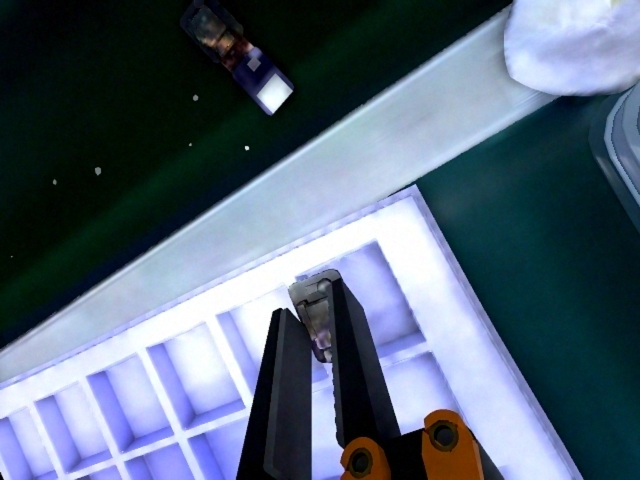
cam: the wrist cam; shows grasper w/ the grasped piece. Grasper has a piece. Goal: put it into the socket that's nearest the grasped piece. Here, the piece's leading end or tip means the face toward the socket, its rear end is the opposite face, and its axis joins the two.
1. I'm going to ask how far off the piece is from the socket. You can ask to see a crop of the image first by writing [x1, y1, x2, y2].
[160, 130, 490, 460]
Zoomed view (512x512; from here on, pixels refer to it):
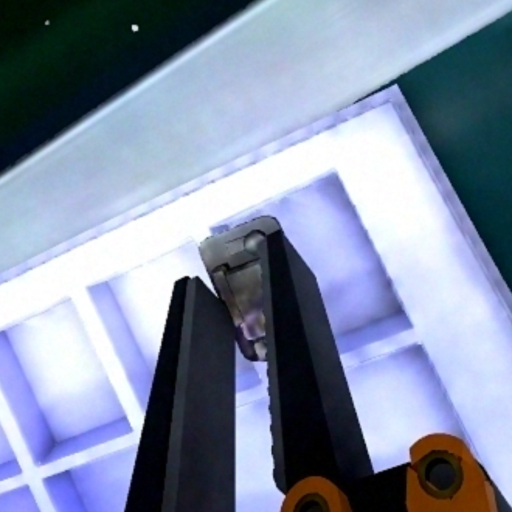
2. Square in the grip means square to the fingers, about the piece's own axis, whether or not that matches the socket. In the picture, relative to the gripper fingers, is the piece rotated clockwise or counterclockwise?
It's rotated clockwise.
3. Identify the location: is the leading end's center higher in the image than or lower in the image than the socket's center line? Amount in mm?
higher, 0.3 mm
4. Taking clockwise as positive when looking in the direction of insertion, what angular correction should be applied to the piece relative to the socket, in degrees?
-4°
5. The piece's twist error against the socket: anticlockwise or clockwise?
The twist error is clockwise.
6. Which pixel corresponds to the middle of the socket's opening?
x=306, y=275
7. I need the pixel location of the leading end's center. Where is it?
x=260, y=288
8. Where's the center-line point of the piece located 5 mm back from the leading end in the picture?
x=256, y=294
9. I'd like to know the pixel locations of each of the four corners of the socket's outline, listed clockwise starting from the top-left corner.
x=208, y=227, x=335, y=166, x=414, y=327, x=280, y=377
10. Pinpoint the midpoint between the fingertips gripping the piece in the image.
x=245, y=286
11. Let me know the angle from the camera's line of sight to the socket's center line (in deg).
18°
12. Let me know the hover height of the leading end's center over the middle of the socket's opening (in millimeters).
18.6 mm
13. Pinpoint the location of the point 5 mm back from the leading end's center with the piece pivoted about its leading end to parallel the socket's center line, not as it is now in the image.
x=256, y=293
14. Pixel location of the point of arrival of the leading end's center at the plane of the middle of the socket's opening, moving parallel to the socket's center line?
x=273, y=271
